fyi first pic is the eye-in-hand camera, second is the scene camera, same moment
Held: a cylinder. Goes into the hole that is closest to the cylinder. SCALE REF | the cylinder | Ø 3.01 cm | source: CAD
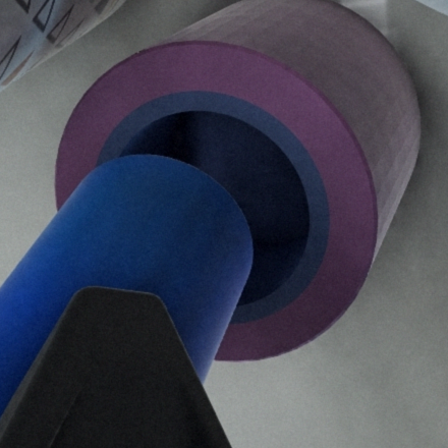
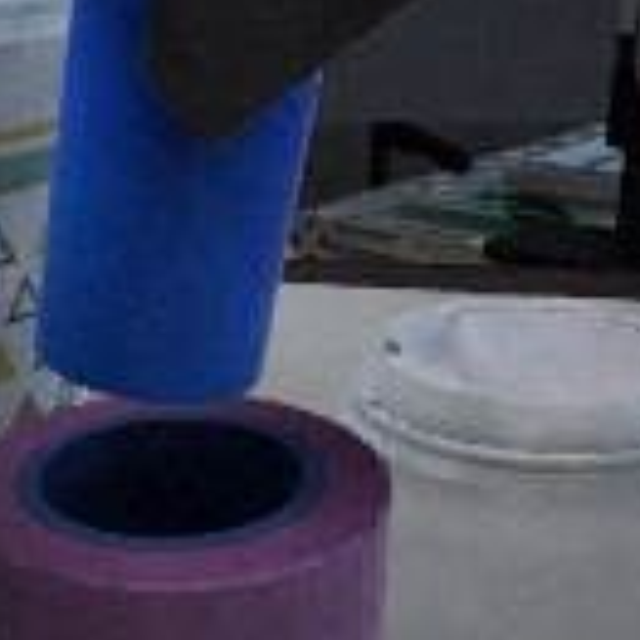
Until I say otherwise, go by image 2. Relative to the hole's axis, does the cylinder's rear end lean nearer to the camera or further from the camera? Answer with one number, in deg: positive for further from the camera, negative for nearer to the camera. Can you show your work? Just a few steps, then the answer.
If it were straight, the cylinder would be seen about 69° from end-on
It's seen about 68° from end-on
Its rear end leans 69 - 68 = 1° nearer to the camera, so its leading end points further from the camera
Final answer: -1
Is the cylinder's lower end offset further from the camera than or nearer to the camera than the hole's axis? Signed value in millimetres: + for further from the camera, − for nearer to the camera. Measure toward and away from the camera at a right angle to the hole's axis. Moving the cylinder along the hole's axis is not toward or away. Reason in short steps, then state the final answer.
Image 2: leading end at x=146, y=357, hole at x=169, y=472
Image 1: leading end at x=159, y=238, hole at x=206, y=212
Let g be the gap along the axis, d the offset away from image 2's camera, and s the offset to the right in image 2
s ≈ -2.4 mm
In image 2 it looks 15.0 mm out along the axis: 0.9 g + 0.44 d = 15.0
In image 1 it looks 7.8 mm out along the axis: 0.46 g - 0.82 d + 0.33 s = 7.8
Solving: g = 17.1 mm, d = -0.9 mm
Final answer: -0.9
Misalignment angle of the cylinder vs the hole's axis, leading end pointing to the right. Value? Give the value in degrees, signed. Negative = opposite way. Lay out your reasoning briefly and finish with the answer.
Leading end at x=146, y=357
20 mm back along its center line: x=170, y=207
If it were straight, that would be at x=140, y=205
The difference has a component of 30.0 px to the right
At about 8.17 px/mm, that's 30.0 / 8.17 = 3.7 mm
Its rear end leans asin(3.7 / 20) = 11° that way, so its leading end points to the left
Final answer: -11
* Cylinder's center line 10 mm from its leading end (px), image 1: x=139, y=273
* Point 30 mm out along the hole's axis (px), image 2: x=161, y=258
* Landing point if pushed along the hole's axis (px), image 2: x=151, y=475
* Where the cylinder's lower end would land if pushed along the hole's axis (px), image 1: x=195, y=202
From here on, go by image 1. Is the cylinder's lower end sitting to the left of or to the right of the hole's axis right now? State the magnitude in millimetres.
Left, 1.9 mm
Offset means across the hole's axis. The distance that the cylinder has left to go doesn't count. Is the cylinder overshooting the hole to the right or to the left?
left
